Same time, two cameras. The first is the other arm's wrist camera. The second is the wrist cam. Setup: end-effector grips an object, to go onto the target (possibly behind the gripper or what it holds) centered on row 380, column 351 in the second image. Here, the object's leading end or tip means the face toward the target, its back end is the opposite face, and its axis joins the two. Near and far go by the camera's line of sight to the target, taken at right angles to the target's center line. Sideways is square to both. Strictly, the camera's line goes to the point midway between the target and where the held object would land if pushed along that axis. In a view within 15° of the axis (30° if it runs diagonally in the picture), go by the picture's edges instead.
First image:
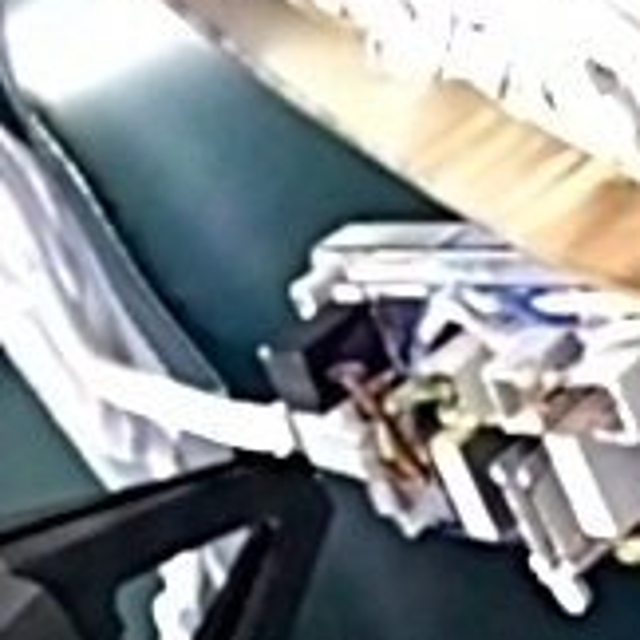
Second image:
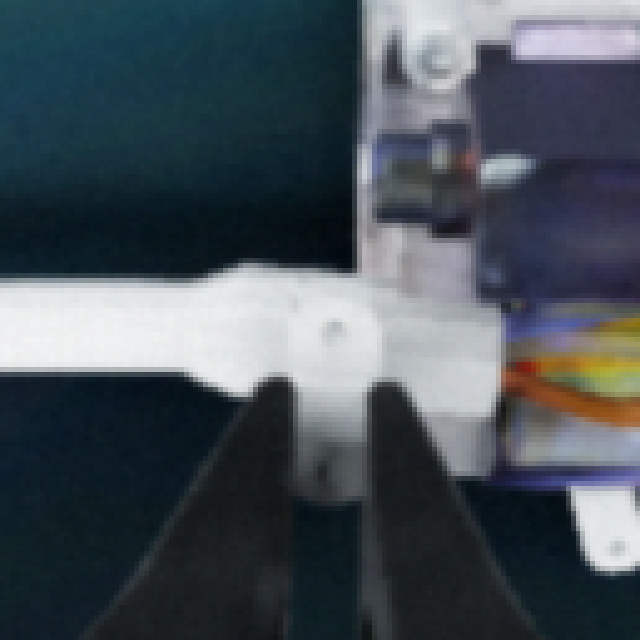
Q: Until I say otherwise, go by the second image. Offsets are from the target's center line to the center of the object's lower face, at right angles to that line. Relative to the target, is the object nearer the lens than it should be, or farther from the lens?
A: Nearer

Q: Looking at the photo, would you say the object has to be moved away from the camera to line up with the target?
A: Yes

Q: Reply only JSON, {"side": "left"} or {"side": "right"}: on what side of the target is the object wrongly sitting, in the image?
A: {"side": "left"}
